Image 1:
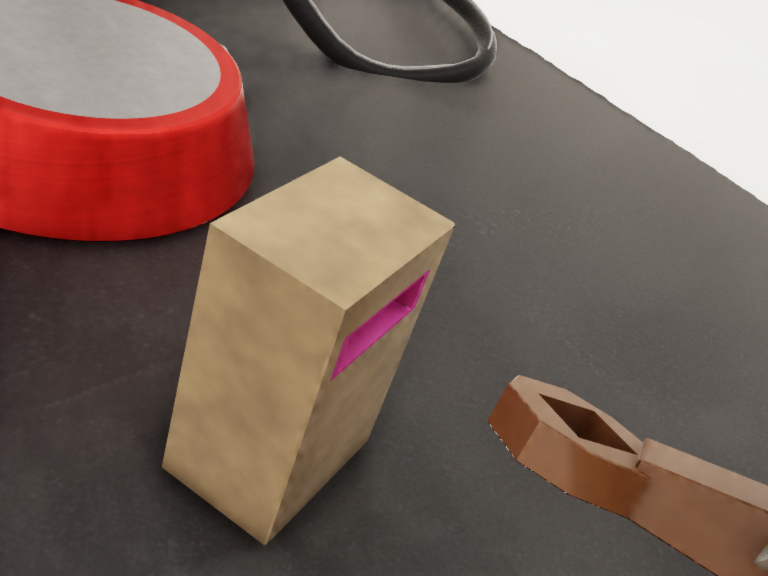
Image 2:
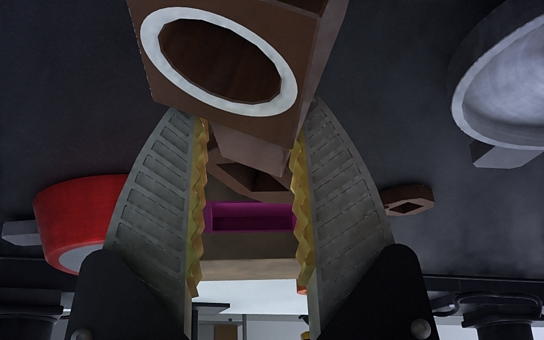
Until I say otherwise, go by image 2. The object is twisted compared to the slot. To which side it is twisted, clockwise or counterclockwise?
Clockwise

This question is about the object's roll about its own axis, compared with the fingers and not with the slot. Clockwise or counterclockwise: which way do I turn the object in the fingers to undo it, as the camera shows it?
counterclockwise

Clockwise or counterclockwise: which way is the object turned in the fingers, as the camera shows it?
clockwise
